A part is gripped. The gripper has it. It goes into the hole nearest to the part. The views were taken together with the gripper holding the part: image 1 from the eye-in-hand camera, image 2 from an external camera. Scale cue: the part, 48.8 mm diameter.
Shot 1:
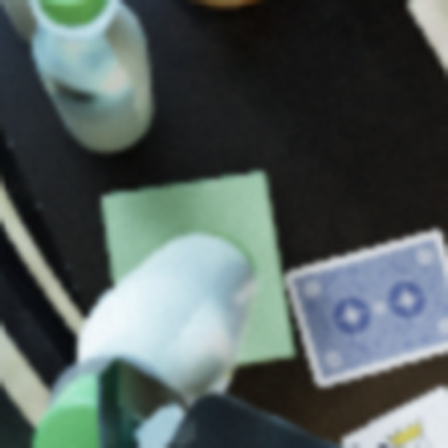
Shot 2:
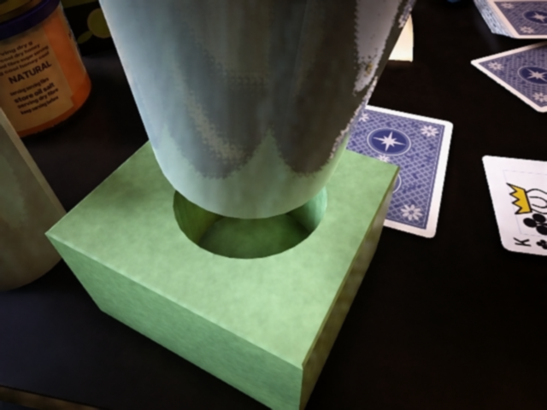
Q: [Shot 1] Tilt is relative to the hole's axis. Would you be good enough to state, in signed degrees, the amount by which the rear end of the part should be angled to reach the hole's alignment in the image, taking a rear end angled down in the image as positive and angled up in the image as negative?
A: -15.6°
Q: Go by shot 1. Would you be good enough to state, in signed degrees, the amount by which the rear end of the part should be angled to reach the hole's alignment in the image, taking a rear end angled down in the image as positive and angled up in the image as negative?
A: -15.6°
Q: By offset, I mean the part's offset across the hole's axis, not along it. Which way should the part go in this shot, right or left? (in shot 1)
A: It should go right.
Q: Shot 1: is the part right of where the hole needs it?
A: no
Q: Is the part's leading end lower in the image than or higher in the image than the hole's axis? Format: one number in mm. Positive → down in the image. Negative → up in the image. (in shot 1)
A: 5.2
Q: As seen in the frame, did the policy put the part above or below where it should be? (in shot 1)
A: Below
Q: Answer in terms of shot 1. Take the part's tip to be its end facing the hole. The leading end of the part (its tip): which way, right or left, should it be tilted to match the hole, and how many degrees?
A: Left, 10.7°
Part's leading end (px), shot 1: [200, 291]
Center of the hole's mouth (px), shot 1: [205, 283]
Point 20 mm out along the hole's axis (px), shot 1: [207, 280]
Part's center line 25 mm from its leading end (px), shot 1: [190, 304]
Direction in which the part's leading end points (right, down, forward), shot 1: [0.17, -0.15, 0.97]
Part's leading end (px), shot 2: [249, 130]
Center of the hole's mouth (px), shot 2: [250, 194]
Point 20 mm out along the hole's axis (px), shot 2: [245, 148]
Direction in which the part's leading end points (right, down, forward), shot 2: [-0.08, 0.39, 0.92]
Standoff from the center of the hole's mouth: 31.3 mm
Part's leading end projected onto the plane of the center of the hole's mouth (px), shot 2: [255, 208]
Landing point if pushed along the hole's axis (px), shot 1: [197, 294]
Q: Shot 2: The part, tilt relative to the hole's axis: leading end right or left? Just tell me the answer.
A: Left
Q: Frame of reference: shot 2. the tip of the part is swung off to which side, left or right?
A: left
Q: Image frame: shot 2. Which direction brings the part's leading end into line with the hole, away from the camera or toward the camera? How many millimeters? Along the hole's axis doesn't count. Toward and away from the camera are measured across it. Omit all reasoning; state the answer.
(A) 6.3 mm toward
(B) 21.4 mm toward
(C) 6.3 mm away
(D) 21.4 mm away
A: C
